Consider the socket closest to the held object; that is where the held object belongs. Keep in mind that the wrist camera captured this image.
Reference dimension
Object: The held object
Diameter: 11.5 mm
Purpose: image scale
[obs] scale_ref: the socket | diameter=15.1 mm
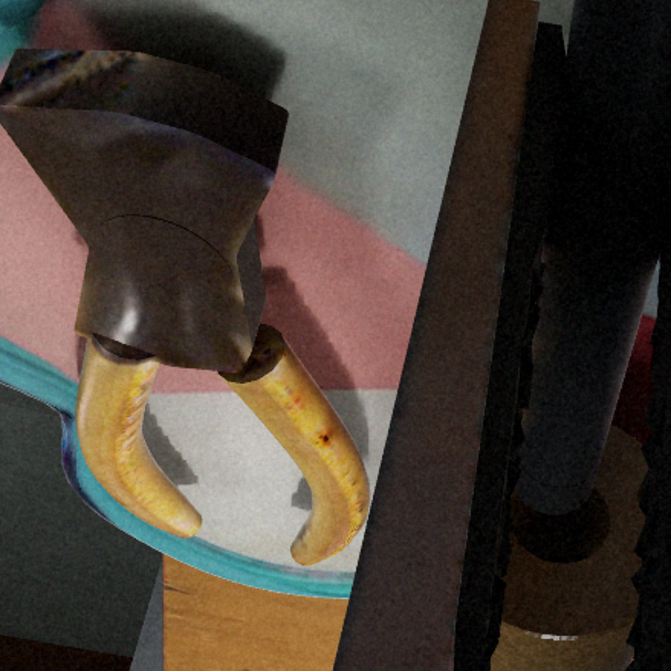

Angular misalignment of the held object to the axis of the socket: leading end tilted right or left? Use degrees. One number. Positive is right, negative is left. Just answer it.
+1
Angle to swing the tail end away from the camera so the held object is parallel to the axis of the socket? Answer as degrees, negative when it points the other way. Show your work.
If it were straight, the held object would be seen about 31° from end-on
It's seen about 25° from end-on
Its tail end leans 31 - 25 = 6° closer to the camera, so its leading end points farther from the camera
So: +6
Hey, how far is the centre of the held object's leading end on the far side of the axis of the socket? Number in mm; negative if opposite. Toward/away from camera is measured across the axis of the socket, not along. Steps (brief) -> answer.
Leading end at (553, 479), socket at (560, 517)
Gap along the axis ≈ 7.7 mm
Pushed straight in, it lands at (546, 504)
Its miss has a component of 8.7 px farther from the camera
Scale that way ≈ 5.86 px/mm
Offset = 8.7 / 5.86 = 1.5 mm
So: +1.5
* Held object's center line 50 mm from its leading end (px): (595, 274)
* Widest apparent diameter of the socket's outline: 102 px
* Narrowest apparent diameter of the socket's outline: 88 px
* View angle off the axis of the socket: 29 deg
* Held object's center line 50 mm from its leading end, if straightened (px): (612, 243)
